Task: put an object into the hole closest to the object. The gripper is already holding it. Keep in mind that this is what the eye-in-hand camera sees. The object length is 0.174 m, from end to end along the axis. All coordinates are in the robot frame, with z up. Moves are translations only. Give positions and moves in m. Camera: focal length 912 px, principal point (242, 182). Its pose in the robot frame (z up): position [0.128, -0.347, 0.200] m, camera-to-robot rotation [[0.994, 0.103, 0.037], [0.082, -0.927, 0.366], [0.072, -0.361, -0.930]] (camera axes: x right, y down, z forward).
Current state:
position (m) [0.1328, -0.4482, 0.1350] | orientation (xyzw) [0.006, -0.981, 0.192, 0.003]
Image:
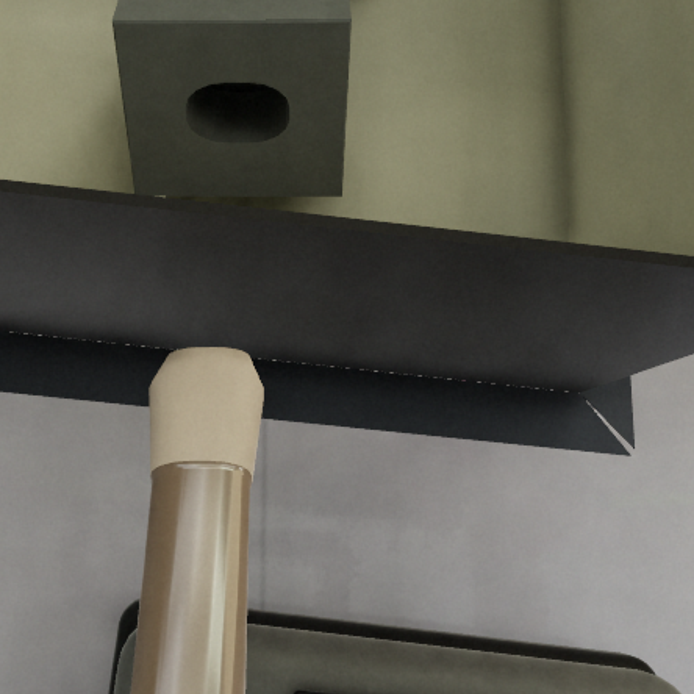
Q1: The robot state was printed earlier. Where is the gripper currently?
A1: [0.1328, -0.4482, 0.1350]

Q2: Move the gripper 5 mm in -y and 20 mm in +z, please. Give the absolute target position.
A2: [0.1328, -0.4532, 0.1550]

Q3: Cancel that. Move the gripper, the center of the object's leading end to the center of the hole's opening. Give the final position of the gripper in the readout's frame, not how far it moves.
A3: [0.1347, -0.3883, 0.0935]
